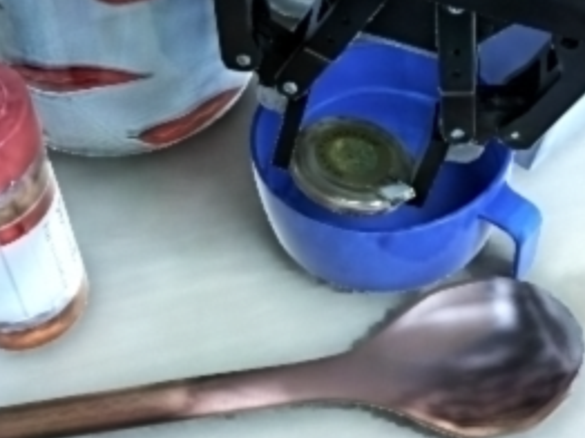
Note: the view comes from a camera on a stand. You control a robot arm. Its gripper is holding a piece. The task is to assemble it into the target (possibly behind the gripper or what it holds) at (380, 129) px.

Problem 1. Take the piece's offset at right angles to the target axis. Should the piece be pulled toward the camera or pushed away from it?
pushed

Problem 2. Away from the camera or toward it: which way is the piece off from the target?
toward

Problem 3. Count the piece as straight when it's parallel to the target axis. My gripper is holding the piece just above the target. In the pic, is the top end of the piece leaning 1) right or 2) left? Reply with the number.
1

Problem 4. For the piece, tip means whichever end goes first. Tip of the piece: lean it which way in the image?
Right

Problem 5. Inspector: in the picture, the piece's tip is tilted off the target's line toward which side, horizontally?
Left

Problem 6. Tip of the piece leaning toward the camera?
Yes

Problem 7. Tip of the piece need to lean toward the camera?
No

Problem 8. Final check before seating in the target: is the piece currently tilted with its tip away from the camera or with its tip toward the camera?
It is tilted with its tip 4° toward the camera.

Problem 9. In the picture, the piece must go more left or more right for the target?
More right
